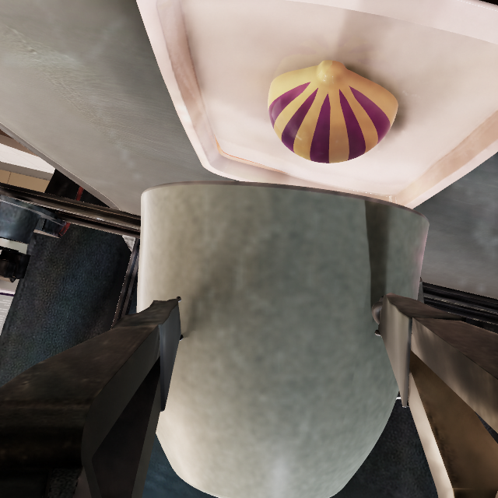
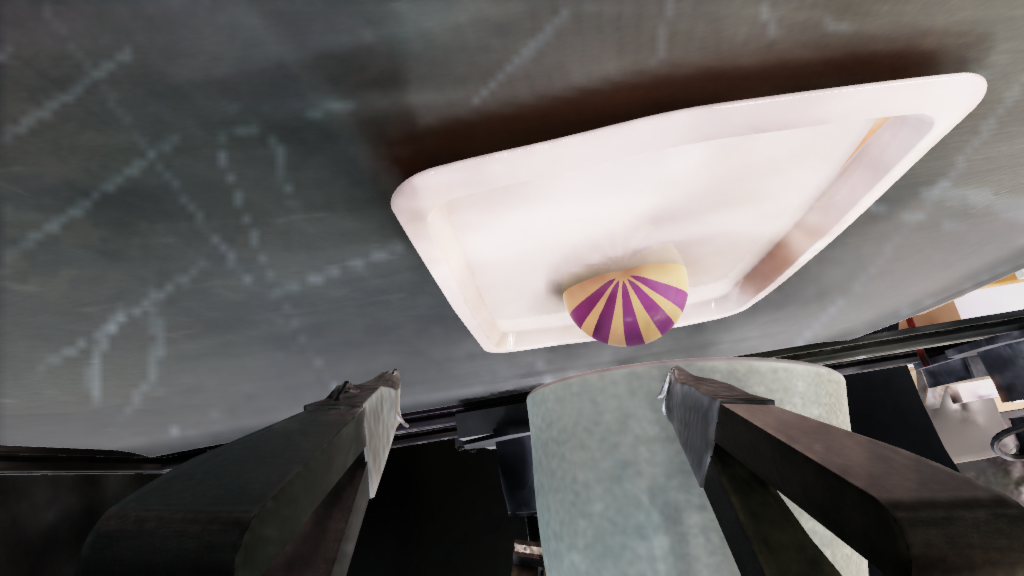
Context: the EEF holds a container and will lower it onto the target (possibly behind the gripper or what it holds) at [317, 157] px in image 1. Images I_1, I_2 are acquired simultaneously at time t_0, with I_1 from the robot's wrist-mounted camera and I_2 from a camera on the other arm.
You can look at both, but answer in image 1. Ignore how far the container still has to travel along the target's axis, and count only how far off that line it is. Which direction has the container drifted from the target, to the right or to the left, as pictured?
It has drifted to the left.
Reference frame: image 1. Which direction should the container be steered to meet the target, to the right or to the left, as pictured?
It should be steered to the right.
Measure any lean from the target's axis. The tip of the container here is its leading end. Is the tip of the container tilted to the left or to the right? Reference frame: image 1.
The tip is tilted to the left.
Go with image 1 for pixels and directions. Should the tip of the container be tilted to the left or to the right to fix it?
The tip should be tilted to the right.
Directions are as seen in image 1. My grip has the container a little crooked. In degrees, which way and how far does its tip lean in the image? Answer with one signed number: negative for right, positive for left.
8°
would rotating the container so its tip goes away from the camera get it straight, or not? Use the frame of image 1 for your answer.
yes
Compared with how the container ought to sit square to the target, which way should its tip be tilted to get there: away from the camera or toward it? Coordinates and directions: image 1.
Away from the camera
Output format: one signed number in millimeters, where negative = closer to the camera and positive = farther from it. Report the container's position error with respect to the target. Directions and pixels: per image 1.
9.0
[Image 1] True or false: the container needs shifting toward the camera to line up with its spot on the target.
True
